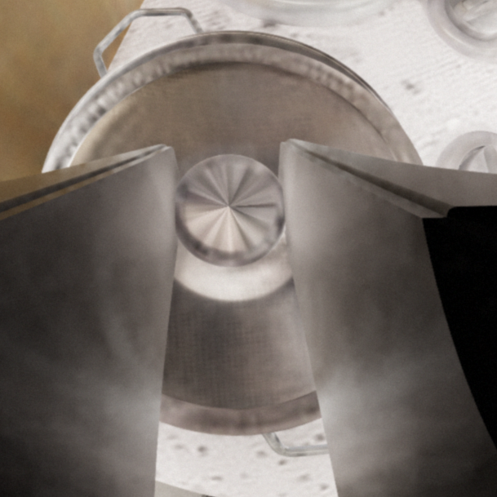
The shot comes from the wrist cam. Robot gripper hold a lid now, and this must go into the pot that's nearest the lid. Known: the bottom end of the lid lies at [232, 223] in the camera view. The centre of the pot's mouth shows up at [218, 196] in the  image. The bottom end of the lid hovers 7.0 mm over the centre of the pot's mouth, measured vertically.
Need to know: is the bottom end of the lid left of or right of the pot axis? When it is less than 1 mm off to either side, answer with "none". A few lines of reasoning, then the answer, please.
Lower end at [232, 223], pot at [218, 196]
Gap along the axis ≈ 7.0 mm
Pushed straight in, it lands at [234, 228]
Its miss has a component of 17.1 px right
Scale that way ≈ 4.26 px/mm
Offset = 17.1 / 4.26 = 4.0 mm
Answer: Right
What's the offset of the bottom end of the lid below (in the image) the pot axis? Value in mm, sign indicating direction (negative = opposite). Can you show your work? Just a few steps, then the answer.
Lower end at [232, 223], pot at [218, 196]
Gap along the axis ≈ 7.0 mm
Pushed straight in, it lands at [234, 228]
Its miss has a component of 31.6 px down in the image
Scale that way ≈ 4.11 px/mm
Offset = 31.6 / 4.11 = 7.7 mm
Answer: +7.7
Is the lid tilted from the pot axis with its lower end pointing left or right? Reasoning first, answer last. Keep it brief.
Lower end at [232, 223]
10 mm back along its center line: [230, 214]
If it were straight, that would be at [227, 215]
The difference has a component of 3.4 px right
At about 5.35 px/mm, that's 3.4 / 5.35 = 0.6 mm
Its upper end leans asin(0.6 / 10) = 3° that way, so its lower end points left
Answer: Left
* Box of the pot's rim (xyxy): [40, 34, 417, 399]
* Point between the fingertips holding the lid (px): [223, 162]
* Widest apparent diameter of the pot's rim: 379 px
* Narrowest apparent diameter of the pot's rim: 362 px
